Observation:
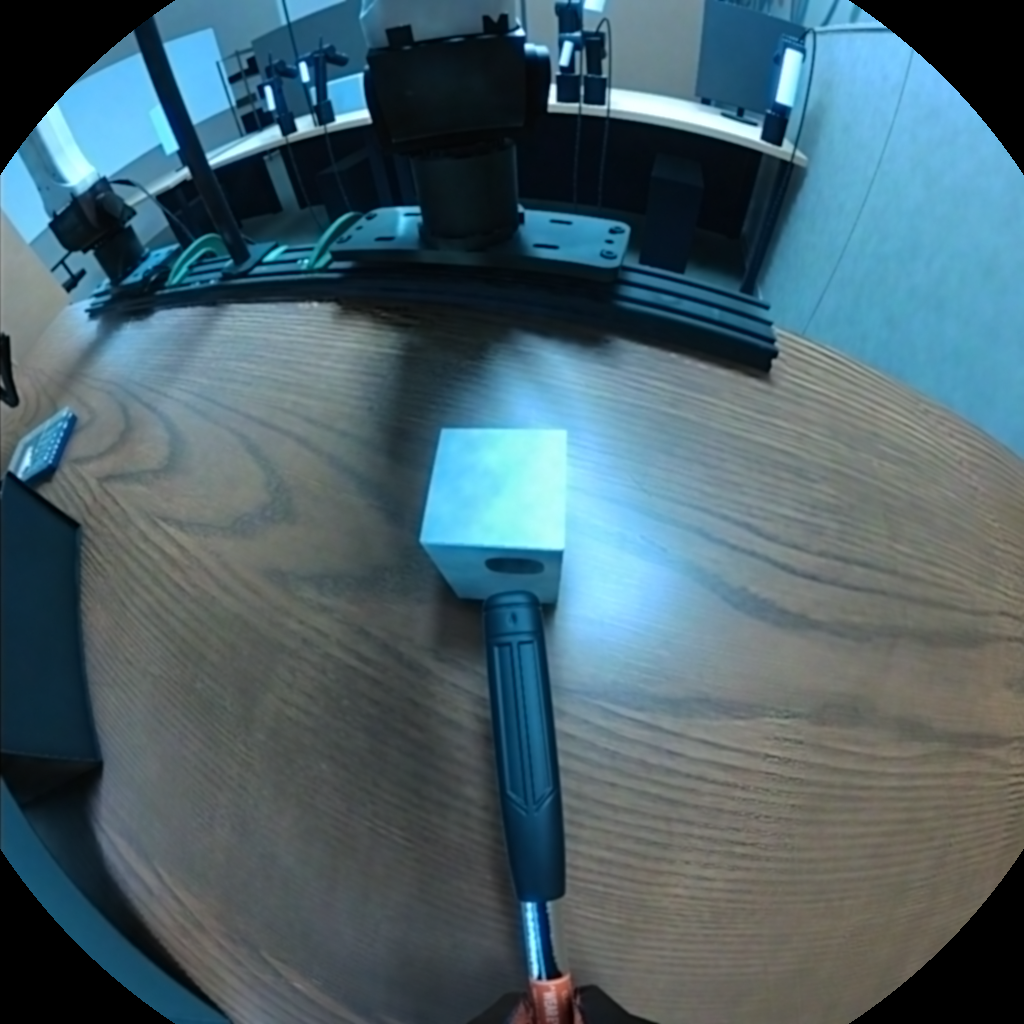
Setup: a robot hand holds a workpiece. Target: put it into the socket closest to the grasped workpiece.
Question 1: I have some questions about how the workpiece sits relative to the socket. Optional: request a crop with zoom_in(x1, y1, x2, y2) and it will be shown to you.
zoom_in(390, 470, 720, 800)
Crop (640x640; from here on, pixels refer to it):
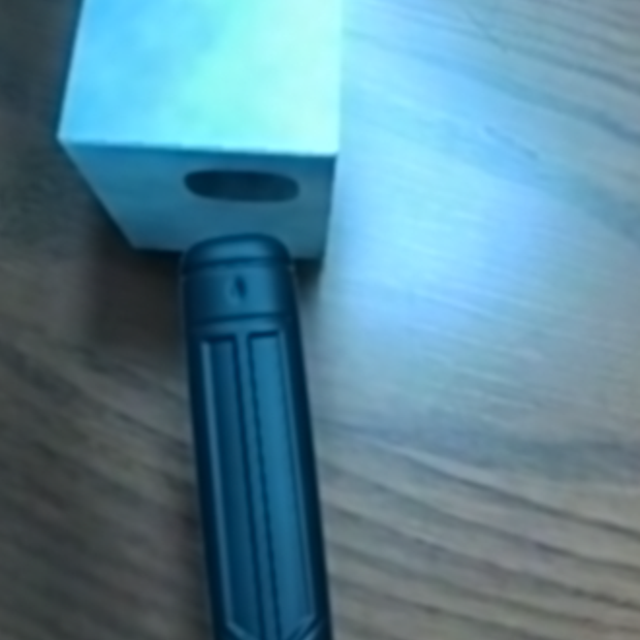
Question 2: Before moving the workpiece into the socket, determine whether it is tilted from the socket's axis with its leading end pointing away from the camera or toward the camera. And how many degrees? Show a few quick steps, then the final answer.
If it were straight, the workpiece would be seen about 74° from end-on
It's seen about 68° from end-on
Its back end leans 74 - 68 = 6° toward the camera, so its leading end points away from the camera
So: Away, 6 deg
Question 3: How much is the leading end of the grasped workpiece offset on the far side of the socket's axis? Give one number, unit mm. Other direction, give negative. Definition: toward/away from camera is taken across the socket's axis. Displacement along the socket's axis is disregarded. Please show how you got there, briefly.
Leading end at (234, 240), socket at (241, 186)
Gap along the axis ≈ 12.2 mm
Pushed straight in, it lands at (240, 161)
Its miss has a component of 25.3 px toward the camera
Scale that way ≈ 2.23 px/mm
Offset = 25.3 / 2.23 = 11.3 mm
So: -11.3
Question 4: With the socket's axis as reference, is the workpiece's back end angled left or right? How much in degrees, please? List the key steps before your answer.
Leading end at (234, 240)
50 mm back along its center line: (269, 599)
If it were straight, that would be at (203, 595)
The difference has a component of 64.3 px right
At about 7.85 px/mm, that's 64.3 / 7.85 = 8.2 mm
Its back end leans asin(8.2 / 50) = 9° that way, so its leading end points left
So: Right, 9 deg
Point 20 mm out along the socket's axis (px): (231, 309)
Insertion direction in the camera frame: [0.08, -0.89, 0.45]
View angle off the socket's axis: 71 deg
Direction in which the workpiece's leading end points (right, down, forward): [-0.09, -0.83, 0.55]
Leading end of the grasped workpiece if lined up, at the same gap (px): (235, 260)
